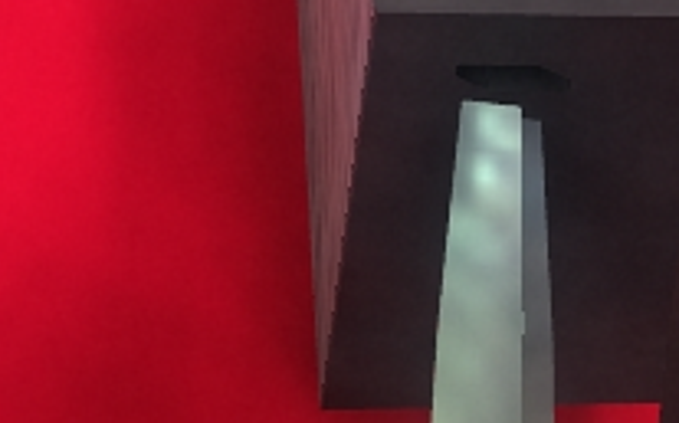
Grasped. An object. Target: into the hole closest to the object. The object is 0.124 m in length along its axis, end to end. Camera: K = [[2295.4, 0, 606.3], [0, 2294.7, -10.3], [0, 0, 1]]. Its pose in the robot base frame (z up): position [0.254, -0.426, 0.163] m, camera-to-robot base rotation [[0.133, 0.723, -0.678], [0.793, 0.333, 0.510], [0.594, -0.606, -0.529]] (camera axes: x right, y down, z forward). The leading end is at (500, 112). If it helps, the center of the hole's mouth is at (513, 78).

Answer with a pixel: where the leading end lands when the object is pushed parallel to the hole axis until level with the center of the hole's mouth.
(494, 67)
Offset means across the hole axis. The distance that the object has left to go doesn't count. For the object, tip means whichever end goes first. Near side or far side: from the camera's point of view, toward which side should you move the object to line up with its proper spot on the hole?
Far side
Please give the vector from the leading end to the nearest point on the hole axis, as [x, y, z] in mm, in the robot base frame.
[0.0, 2.2, -0.3]
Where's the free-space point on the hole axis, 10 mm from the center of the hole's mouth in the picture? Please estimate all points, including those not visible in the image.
(526, 168)
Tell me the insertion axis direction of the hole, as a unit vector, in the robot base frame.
[-1.00, 0.00, 0.00]
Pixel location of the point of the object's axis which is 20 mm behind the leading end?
(496, 289)
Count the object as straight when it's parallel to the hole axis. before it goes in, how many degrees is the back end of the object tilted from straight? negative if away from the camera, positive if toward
+7°
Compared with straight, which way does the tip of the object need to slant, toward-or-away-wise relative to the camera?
Toward the camera
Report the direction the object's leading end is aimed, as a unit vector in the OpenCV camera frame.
[-0.02, -0.64, 0.77]
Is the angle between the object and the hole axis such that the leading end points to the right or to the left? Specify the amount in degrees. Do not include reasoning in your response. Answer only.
6 degrees right
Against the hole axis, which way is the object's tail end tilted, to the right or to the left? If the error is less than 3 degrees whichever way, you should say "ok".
left
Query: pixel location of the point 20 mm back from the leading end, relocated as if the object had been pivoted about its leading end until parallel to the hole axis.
(526, 307)
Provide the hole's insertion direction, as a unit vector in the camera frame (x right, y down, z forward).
[-0.13, -0.72, 0.68]
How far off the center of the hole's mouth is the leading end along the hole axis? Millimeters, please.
5 mm
